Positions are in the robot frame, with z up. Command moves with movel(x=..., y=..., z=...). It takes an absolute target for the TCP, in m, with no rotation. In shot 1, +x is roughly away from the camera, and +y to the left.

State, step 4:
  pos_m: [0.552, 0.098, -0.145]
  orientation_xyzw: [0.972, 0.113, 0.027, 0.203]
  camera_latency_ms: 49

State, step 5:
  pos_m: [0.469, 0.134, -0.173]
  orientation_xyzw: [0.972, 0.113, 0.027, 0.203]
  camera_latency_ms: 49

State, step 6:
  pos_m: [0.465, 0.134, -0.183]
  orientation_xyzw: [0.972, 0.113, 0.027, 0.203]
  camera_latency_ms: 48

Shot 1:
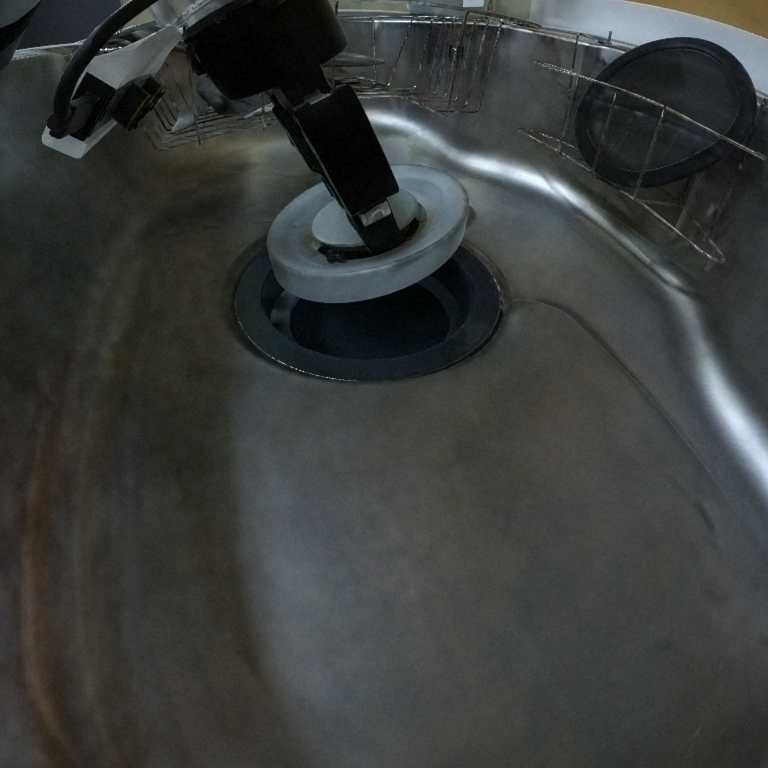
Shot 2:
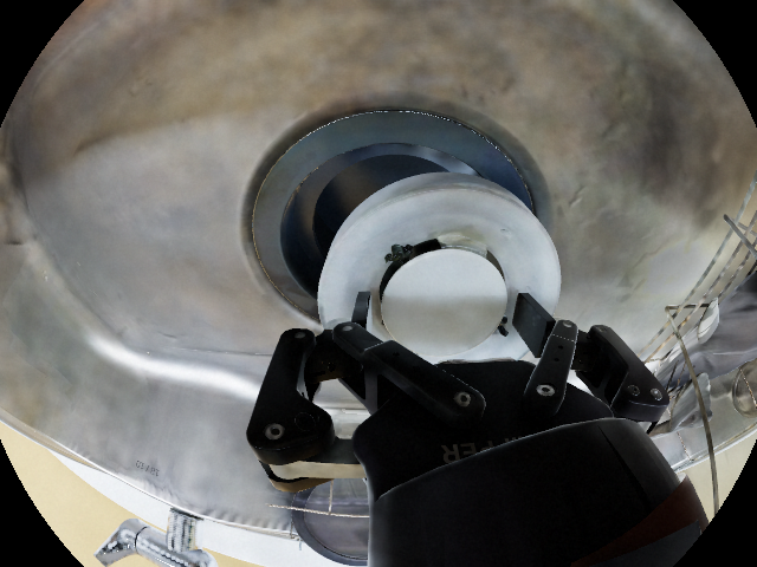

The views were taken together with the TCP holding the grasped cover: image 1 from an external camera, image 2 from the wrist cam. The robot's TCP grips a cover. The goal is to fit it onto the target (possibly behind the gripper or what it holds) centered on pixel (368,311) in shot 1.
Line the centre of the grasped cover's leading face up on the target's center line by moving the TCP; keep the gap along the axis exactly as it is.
movel(x=0.436, y=0.134, z=-0.183)
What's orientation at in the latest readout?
[0.972, 0.113, 0.027, 0.203]
